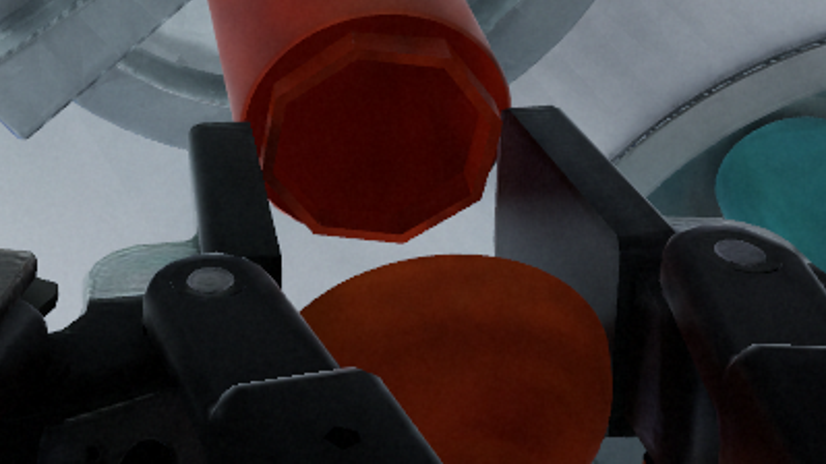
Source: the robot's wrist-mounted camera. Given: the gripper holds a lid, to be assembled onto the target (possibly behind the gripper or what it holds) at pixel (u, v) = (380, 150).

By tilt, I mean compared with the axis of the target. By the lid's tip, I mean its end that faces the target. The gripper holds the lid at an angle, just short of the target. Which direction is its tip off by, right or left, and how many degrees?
Left, 2 degrees

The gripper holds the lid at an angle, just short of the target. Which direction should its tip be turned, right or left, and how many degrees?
Right, 2 degrees

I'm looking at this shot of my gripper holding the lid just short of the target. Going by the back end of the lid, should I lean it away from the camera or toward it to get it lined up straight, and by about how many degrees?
Toward the camera, 4°

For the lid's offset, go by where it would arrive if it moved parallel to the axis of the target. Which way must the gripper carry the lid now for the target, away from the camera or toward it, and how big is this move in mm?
Toward the camera, 4.4 mm.

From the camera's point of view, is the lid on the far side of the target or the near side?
The far side

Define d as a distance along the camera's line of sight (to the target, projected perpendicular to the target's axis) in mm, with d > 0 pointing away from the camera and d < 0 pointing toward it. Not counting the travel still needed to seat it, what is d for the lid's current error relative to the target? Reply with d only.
4.4
